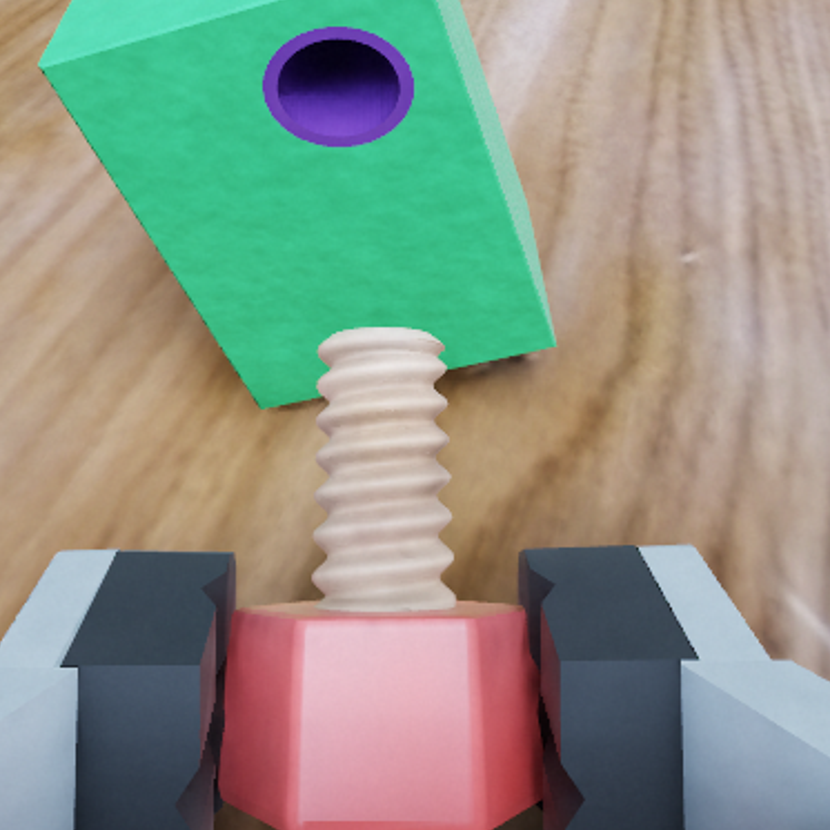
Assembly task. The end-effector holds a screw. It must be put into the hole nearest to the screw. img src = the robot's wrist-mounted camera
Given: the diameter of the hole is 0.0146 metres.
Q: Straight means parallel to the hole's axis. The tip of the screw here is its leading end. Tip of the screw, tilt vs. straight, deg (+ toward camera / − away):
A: 27.2°

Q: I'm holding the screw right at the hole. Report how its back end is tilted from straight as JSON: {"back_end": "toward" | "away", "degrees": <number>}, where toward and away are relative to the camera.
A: {"back_end": "away", "degrees": 27.2}

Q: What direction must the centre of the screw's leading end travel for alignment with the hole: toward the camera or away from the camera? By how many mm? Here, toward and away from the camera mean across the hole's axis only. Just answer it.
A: Toward, 7.8 mm

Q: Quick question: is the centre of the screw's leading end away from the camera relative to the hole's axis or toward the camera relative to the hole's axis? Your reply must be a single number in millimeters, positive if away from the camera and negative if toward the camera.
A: 7.8
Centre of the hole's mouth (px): (338, 89)
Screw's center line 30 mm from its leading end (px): (384, 739)
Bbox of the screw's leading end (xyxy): [318, 324, 444, 348]
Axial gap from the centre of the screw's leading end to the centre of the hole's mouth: 28.6 mm
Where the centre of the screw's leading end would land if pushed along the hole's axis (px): (378, 140)
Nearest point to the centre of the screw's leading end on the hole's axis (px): (329, 281)
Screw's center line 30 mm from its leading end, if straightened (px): (386, 713)
